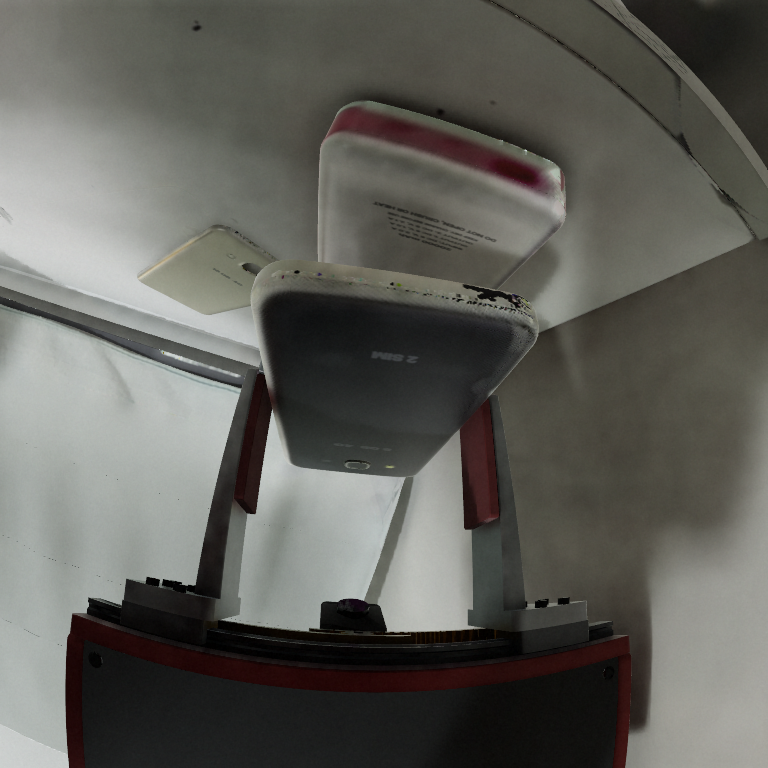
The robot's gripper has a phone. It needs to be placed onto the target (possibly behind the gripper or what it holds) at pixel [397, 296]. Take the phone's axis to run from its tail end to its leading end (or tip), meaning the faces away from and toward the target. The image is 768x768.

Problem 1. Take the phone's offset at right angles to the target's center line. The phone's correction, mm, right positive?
1 mm

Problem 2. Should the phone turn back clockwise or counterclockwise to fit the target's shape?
clockwise

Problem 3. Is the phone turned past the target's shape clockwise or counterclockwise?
counterclockwise

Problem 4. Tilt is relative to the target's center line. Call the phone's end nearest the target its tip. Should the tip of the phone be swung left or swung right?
It should be swung right.

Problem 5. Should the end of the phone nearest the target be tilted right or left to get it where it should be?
right

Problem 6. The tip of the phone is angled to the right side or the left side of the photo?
It is angled to the left side.

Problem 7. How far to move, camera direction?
3 mm away from the camera.

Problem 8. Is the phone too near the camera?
Yes

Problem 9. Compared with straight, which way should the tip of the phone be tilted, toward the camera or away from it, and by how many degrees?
Toward the camera, 16°
